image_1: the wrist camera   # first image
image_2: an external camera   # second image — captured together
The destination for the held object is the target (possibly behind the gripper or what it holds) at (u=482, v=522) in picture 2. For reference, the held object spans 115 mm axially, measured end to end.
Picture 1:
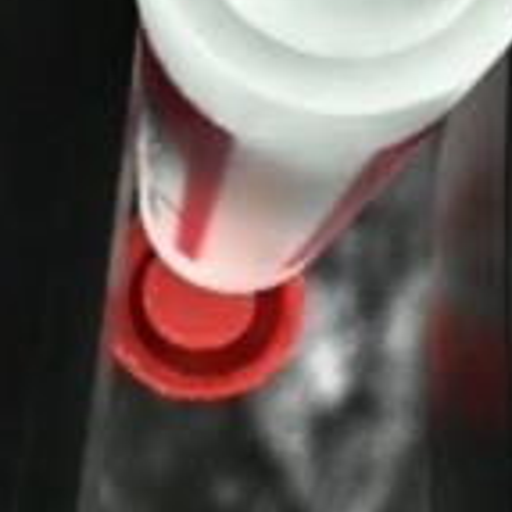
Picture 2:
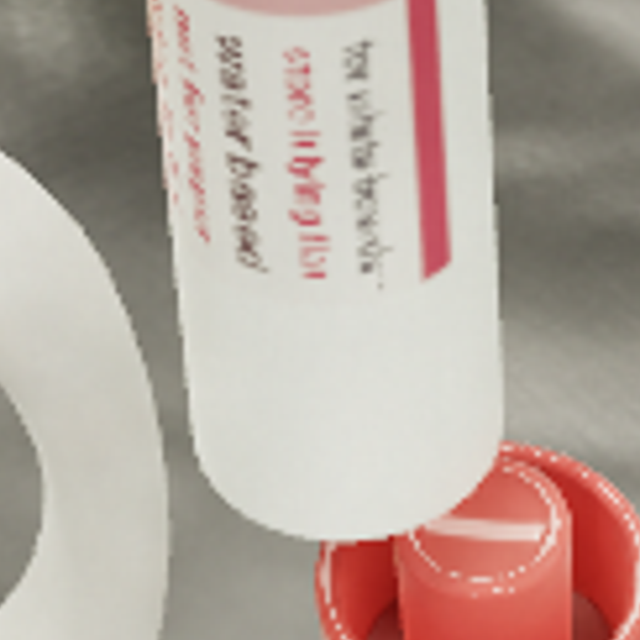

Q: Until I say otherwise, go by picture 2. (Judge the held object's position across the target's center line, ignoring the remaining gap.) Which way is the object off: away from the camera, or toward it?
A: away
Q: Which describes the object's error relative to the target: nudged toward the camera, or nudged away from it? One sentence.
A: It's nudged away from the camera.
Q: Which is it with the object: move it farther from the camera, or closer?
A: Move it closer to the camera, 6 mm.
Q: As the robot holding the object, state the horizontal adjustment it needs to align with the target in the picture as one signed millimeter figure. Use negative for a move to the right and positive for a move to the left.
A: -7 mm
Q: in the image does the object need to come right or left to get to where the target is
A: right
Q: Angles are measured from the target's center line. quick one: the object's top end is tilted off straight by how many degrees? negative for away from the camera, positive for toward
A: -5°
